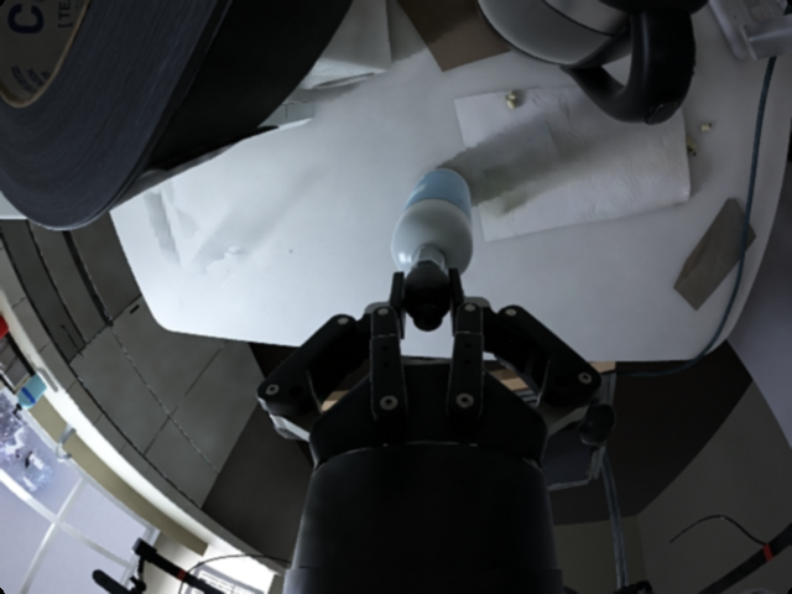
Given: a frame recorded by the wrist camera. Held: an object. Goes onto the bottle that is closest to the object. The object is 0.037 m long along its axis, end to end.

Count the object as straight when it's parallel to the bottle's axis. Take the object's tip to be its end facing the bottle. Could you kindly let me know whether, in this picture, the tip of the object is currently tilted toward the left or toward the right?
The tip is tilted toward the left.
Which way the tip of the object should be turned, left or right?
It should be turned to the right.
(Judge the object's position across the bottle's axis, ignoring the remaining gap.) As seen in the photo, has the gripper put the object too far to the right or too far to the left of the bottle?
It has put it too far to the right.
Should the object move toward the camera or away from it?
away
